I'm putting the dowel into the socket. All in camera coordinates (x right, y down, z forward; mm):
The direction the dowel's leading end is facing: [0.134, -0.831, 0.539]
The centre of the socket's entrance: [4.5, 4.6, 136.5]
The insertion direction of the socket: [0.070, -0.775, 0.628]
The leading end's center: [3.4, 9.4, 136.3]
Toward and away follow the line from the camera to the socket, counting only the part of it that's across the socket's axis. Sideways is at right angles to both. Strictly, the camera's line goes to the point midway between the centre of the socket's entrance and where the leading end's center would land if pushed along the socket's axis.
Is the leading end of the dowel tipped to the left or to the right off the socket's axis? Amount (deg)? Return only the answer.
Right, 4 degrees
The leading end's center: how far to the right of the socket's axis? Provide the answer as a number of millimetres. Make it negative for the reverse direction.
-0.8
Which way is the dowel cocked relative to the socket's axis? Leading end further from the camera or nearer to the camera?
Nearer
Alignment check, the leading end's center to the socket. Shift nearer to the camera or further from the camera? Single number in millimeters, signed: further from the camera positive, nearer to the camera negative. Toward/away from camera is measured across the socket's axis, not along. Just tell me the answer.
-2.9
